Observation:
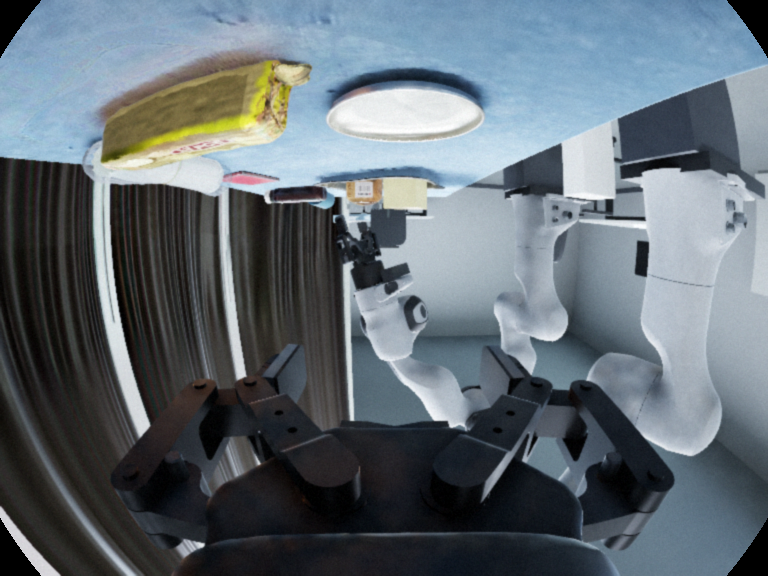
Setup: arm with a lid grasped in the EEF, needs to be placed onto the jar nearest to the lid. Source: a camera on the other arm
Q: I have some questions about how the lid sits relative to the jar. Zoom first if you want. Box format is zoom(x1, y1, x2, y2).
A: zoom(300, 140, 410, 250)
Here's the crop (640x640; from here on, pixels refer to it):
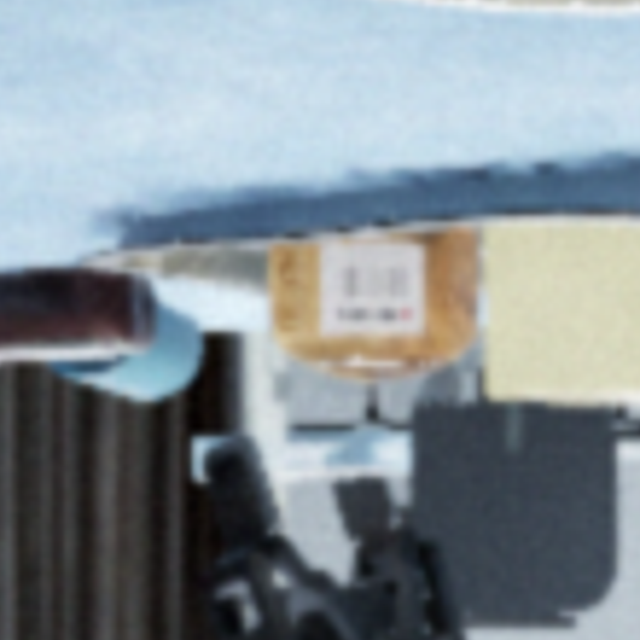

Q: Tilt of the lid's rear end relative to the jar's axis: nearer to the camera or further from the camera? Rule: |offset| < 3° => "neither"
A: neither

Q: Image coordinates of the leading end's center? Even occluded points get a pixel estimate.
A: (301, 438)

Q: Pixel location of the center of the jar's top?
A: (373, 401)

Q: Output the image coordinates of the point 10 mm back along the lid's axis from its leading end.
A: (302, 463)

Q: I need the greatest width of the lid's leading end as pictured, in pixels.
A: 216

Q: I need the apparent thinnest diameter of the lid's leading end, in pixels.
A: 12

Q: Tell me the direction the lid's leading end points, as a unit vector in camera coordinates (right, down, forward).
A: [-0.02, -0.98, -0.18]

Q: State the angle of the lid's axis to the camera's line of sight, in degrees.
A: 87

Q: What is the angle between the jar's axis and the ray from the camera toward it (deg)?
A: 87

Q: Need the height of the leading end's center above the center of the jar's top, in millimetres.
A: 13.7

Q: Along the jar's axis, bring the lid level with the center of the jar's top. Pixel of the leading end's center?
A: (301, 402)
